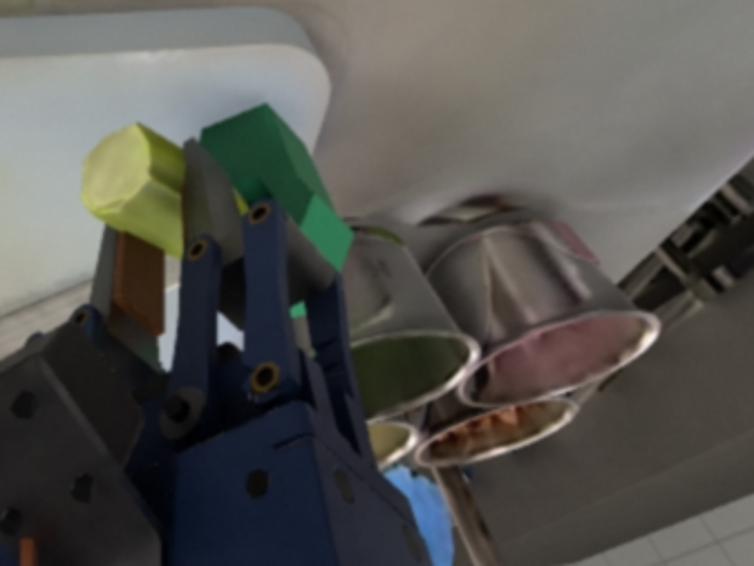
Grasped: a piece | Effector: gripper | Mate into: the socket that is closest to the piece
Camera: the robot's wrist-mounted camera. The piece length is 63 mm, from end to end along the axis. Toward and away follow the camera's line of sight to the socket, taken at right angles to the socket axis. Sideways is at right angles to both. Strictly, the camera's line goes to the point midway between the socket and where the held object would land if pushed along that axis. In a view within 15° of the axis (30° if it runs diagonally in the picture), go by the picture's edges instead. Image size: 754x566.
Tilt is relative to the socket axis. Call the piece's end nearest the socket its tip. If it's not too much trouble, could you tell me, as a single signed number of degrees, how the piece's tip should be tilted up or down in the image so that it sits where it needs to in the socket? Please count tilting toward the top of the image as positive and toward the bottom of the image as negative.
-2.6°
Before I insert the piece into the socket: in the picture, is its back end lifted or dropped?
Dropped
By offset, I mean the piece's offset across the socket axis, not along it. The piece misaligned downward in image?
Yes
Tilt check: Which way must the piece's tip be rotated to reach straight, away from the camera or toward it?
The tip must be rotated 6.0° toward the camera.
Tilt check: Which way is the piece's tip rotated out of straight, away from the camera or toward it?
The tip is rotated 6.0° away from the camera.
